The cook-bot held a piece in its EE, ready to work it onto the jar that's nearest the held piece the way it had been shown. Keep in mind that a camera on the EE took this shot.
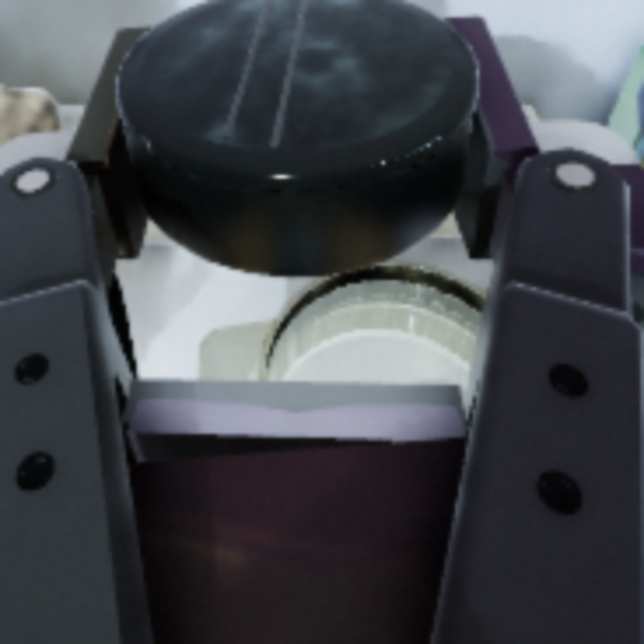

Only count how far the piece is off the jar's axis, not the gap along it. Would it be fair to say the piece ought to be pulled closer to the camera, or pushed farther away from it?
pulled

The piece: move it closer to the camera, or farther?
Closer

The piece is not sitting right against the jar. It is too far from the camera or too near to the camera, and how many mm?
Too far from the camera, by 25.8 mm.

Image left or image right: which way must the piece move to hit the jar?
Image right

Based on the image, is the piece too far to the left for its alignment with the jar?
Yes

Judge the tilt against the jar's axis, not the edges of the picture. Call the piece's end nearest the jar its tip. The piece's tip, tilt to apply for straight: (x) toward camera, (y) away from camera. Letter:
y

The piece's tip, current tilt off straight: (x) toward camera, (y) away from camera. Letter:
x

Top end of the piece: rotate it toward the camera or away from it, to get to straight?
Toward
